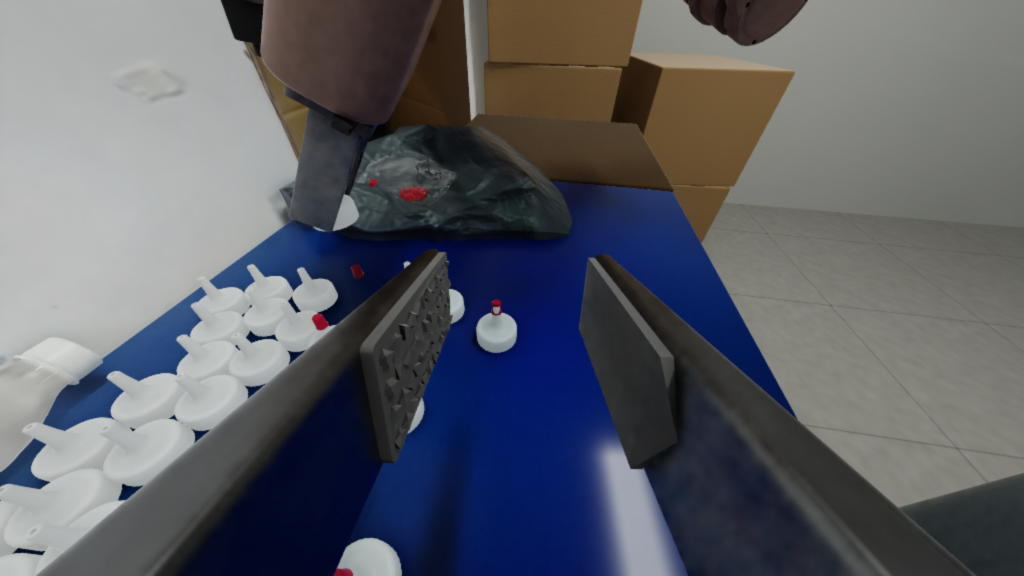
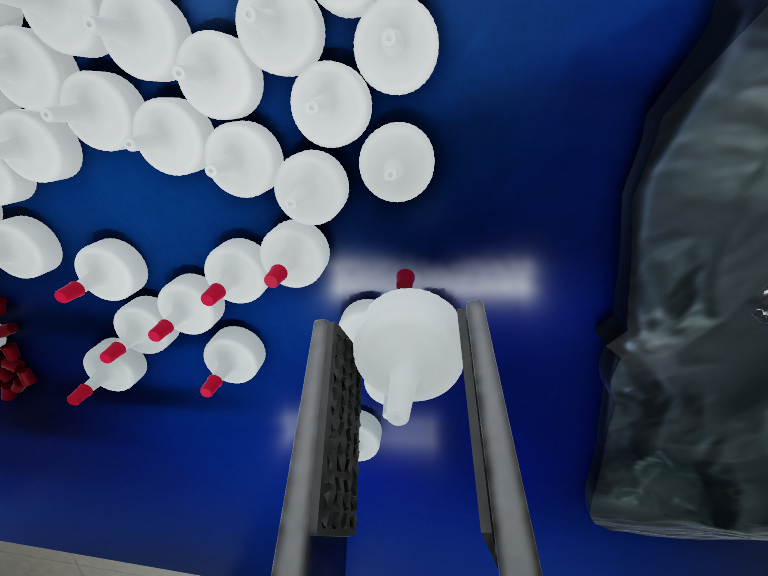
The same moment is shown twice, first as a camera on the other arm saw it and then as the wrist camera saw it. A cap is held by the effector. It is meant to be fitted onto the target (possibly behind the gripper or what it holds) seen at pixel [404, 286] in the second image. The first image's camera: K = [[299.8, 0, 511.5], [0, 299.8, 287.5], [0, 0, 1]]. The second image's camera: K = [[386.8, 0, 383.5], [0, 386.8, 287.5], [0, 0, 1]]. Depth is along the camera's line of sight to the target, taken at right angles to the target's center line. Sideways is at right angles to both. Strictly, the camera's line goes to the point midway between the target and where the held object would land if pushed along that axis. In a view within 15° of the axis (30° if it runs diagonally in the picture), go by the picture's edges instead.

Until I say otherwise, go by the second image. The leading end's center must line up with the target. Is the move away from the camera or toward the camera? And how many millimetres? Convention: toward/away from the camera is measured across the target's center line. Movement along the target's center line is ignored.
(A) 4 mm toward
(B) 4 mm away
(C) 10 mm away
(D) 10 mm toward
B
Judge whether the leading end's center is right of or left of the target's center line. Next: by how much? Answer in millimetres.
right, 5 mm
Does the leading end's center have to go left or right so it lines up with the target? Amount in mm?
left, 5 mm
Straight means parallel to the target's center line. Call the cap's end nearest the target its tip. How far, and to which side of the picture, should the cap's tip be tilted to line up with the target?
2° to the left
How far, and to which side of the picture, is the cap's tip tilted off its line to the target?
2° to the right
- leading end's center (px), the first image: x=336, y=219
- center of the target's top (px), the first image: x=355, y=266
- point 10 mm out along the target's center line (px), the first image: x=351, y=256
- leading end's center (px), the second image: x=411, y=334
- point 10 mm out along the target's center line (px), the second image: x=402, y=297
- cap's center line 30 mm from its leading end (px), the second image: x=400, y=397
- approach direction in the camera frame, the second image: [0.11, -0.44, 0.89]
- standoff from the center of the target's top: 42 mm
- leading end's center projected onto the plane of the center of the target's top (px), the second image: x=416, y=280
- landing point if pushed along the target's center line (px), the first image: x=354, y=262
